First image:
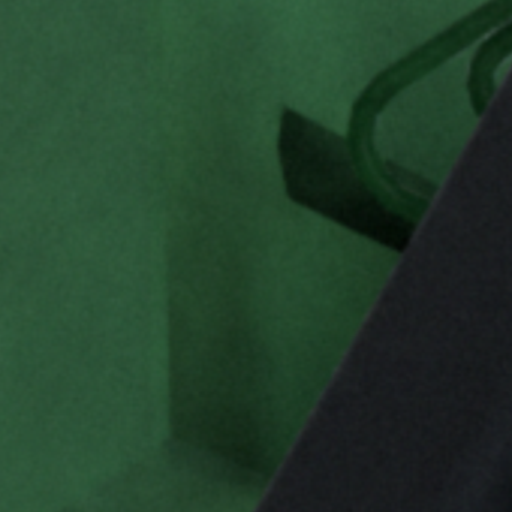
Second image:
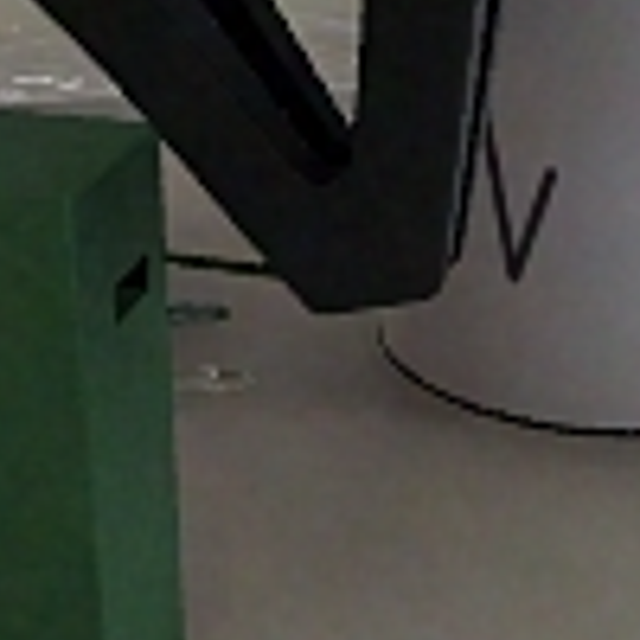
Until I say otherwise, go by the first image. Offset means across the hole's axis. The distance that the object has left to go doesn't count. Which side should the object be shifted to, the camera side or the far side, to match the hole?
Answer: The far side, 4.0 mm.
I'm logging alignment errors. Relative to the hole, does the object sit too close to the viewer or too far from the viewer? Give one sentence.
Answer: It sits too close to the viewer.
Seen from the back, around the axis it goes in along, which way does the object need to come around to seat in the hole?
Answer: Counterclockwise
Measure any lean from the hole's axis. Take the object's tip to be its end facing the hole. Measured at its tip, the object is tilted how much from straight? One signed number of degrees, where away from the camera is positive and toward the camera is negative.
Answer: -2°
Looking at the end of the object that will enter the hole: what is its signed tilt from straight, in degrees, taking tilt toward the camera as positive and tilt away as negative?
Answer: 2°
